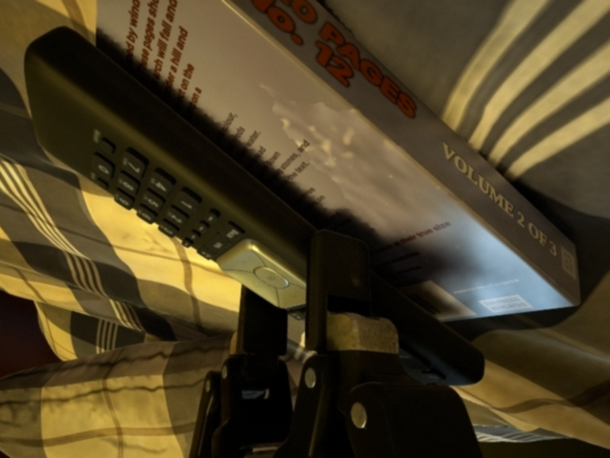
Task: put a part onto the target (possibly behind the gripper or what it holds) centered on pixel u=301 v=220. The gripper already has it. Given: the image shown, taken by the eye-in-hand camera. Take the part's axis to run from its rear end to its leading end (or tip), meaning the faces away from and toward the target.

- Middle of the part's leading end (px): (290, 237)

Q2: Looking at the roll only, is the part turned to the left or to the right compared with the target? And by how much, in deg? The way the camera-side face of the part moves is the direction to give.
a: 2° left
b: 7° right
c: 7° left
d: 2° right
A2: d

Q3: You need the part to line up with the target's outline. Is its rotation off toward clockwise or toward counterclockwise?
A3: It's off toward clockwise.
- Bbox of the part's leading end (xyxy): [74, 28, 475, 346]

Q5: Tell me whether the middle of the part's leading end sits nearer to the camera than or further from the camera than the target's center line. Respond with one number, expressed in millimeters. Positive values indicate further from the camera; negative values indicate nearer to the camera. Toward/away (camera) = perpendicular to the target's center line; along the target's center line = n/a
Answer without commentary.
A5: +7.3
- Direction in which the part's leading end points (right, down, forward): [0.38, -0.77, 0.52]

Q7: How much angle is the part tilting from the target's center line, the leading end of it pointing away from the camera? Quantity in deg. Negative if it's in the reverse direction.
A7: +1
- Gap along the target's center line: 4.8 mm

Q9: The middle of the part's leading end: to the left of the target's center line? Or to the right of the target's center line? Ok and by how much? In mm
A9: 1.5 mm left

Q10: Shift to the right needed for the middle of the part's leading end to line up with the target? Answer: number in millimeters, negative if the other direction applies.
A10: +1.5
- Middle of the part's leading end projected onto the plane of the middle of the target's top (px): (294, 228)
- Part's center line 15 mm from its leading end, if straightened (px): (276, 268)
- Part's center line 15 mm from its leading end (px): (276, 267)
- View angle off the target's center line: 56°
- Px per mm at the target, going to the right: 2.5

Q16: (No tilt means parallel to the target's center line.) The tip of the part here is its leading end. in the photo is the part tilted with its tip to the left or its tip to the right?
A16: right
